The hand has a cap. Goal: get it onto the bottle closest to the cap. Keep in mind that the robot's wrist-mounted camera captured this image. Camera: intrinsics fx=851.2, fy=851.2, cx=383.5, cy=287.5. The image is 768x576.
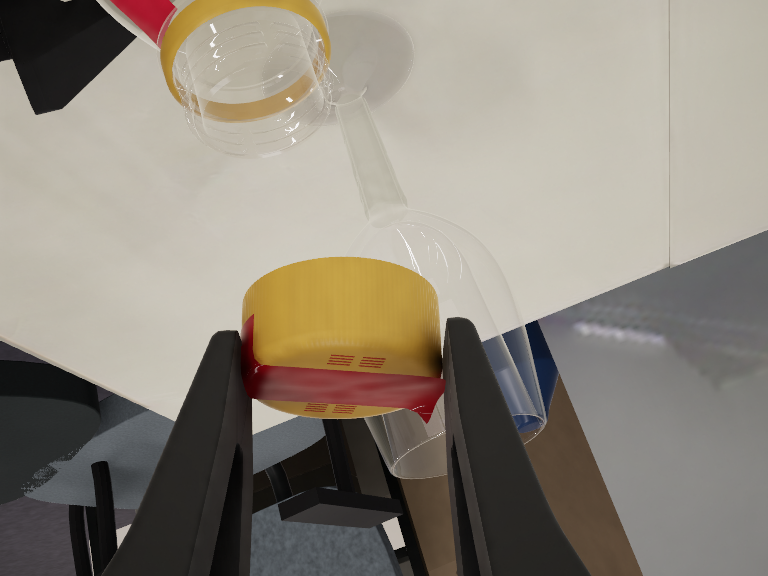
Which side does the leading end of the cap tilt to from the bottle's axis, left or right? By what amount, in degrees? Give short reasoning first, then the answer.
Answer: Leading end at [341, 307]
10 mm back along its center line: [342, 367]
If it were straight, that would be at [358, 366]
The difference has a component of 16.0 px left
At about 6.83 px/mm, that's 16.0 / 6.83 = 2.3 mm
Its back end leans asin(2.3 / 10) = 13° that way, so its leading end points right
Final answer: 13° right

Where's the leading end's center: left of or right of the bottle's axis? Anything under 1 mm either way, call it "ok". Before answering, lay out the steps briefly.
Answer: Leading end at [341, 307], bottle at [264, 114]
Gap along the axis ≈ 42.2 mm
Pushed straight on, it lands at [279, 99]
Its miss has a component of 17.8 px right
Scale that way ≈ 5.7 px/mm
Offset = 17.8 / 5.7 = 3.1 mm
Final answer: Right

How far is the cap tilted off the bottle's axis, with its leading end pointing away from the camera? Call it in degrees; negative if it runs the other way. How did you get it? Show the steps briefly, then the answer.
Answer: Leading end at [341, 307]
10 mm back along its center line: [342, 367]
If it were straight, that would be at [358, 366]
The difference has a component of 1.3 px toward the camera
At about 2.57 px/mm, that's 1.3 / 2.57 = 0.5 mm
Its back end leans asin(0.5 / 10) = 3° that way, so its leading end points away from the camera
Final answer: 3

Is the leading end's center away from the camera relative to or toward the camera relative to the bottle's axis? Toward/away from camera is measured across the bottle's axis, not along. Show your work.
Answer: Leading end at [341, 307], bottle at [264, 114]
Gap along the axis ≈ 42.2 mm
Pushed straight on, it lands at [279, 99]
Its miss has a component of 11.2 px toward the camera
Scale that way ≈ 3.76 px/mm
Offset = 11.2 / 3.76 = 3.0 mm
Final answer: Toward

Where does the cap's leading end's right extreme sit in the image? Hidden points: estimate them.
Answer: [438, 300]

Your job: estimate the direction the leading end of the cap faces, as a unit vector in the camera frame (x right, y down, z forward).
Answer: [-0.04, -0.87, 0.49]

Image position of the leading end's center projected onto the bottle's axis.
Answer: [323, 321]

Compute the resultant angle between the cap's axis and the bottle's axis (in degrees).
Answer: 14
